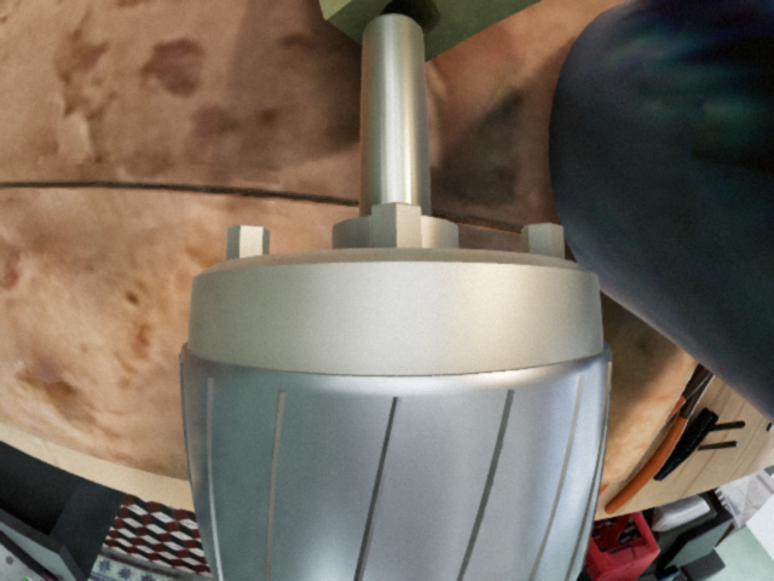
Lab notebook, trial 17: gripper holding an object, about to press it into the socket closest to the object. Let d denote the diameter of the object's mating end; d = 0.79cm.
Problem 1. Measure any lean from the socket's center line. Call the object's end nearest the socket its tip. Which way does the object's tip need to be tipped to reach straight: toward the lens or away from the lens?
Away from the lens, by 4°.
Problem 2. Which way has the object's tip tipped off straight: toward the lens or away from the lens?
Toward the lens, by 4°.
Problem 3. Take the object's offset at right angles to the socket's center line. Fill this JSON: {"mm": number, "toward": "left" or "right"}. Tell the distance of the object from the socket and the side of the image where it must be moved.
{"mm": 3, "toward": "right"}
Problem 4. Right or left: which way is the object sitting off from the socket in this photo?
left
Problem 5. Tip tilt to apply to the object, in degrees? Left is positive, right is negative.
+16°
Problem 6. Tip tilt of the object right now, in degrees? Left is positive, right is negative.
-16°
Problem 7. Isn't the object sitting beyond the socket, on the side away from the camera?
No
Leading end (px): (392, 29)
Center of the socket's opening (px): (409, 18)
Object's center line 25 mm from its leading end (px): (394, 203)
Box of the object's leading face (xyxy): [362, 10, 422, 47]
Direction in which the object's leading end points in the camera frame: [0.00, -1.00, 0.04]
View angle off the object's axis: 49°
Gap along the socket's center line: 3 mm
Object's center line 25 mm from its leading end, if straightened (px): (455, 184)
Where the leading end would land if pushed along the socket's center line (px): (388, 18)
